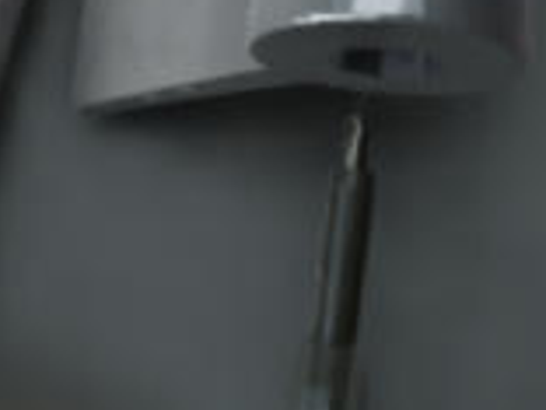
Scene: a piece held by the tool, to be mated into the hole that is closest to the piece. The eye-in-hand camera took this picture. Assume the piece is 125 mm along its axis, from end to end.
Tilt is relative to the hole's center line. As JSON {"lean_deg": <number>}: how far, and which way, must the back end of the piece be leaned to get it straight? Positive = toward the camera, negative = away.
{"lean_deg": 11}

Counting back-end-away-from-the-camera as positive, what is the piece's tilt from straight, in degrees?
11 degrees

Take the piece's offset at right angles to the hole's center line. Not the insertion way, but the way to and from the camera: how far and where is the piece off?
5.4 mm too far from the camera

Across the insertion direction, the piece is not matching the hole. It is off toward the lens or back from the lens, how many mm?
Back from the lens, 5.4 mm.

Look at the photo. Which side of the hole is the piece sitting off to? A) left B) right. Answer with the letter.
A

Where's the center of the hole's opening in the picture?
(388, 63)

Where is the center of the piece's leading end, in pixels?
(361, 102)

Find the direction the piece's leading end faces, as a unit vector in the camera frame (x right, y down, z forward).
[0.10, -0.97, -0.24]

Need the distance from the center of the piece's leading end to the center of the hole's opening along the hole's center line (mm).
3.7

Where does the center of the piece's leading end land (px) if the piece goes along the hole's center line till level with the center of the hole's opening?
(363, 73)
